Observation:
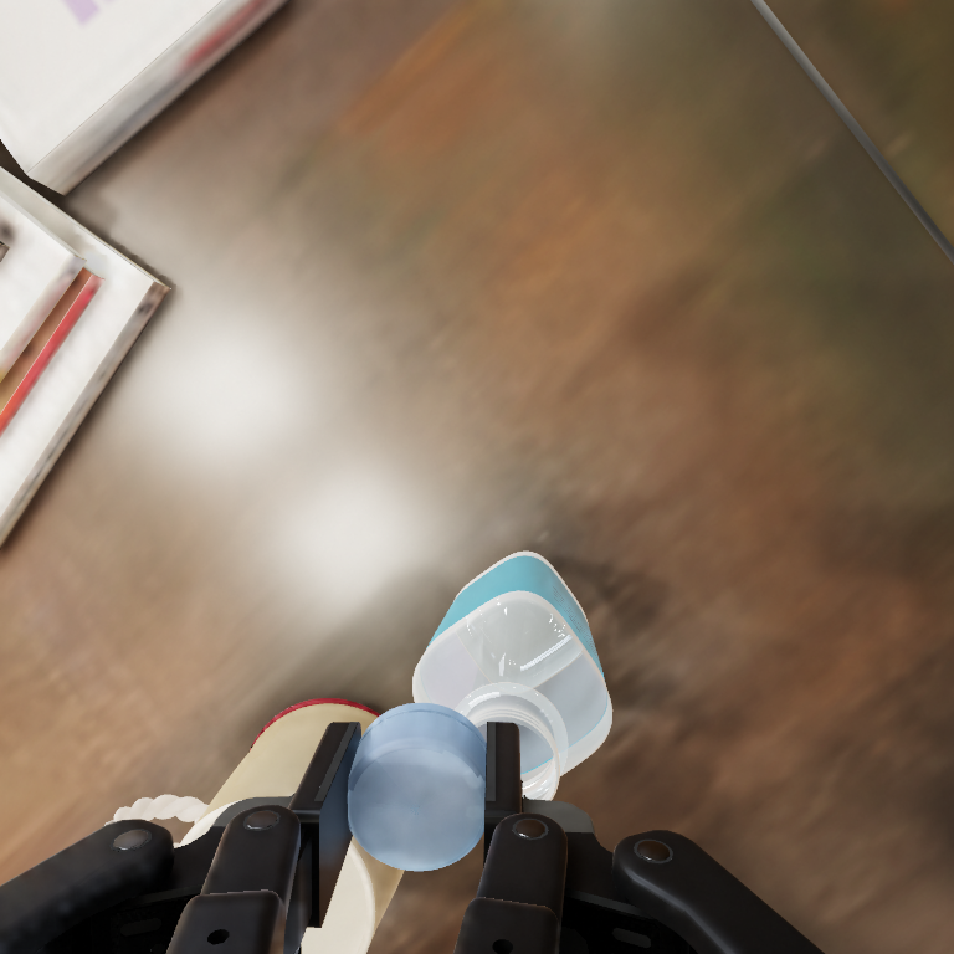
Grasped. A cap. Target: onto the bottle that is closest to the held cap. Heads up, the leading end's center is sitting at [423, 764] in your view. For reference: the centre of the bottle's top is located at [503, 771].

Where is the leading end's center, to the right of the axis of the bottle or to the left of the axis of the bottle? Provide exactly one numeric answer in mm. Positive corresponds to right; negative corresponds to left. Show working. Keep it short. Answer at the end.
Leading end at [423, 764], bottle at [503, 771]
Gap along the axis ≈ 10.4 mm
Pushed straight on, it lands at [430, 745]
Its miss has a component of 77.1 px left
Scale that way ≈ 4.18 px/mm
Offset = 77.1 / 4.18 = 18.4 mm
Final answer: -18.4
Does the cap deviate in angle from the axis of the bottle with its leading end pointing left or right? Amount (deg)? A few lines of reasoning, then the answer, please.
Leading end at [423, 764]
10 mm back along its center line: [419, 791]
If it were straight, that would be at [415, 786]
The difference has a component of 4.7 px right
At about 4.71 px/mm, that's 4.7 / 4.71 = 1.0 mm
Its rear end leans asin(1.0 / 10) = 6° that way, so its leading end points left
Final answer: 6° left
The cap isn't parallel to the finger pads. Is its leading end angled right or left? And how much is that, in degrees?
1° left
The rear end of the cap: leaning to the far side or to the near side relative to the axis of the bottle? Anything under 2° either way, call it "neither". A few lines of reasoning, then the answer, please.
If it were straight, the cap would be seen about 26° from end-on
It's seen about 32° from end-on
Its rear end leans 32 - 26 = 6° to the far side, so its leading end points to the near side
Final answer: far side
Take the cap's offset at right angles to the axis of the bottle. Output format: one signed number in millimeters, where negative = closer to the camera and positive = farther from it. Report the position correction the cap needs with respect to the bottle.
1.7
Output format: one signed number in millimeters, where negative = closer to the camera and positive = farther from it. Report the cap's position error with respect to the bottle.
-1.7
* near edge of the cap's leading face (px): [437, 702]
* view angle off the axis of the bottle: 25°
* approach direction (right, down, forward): [0.09, -0.04, 1.00]
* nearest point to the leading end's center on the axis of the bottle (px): [501, 793]
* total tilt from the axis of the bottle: 8°
